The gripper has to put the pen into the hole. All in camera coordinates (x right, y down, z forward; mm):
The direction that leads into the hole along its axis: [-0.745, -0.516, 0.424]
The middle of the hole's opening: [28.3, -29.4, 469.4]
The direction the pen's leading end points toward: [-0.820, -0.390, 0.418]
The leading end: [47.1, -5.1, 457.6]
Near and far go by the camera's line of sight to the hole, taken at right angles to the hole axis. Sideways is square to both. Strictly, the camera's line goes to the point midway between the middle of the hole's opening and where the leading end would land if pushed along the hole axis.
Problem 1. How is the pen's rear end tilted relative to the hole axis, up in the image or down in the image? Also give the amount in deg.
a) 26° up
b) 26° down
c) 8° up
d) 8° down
c
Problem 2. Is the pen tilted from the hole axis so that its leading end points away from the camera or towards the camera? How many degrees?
towards, 1°
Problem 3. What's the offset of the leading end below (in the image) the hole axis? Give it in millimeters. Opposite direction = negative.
9.4
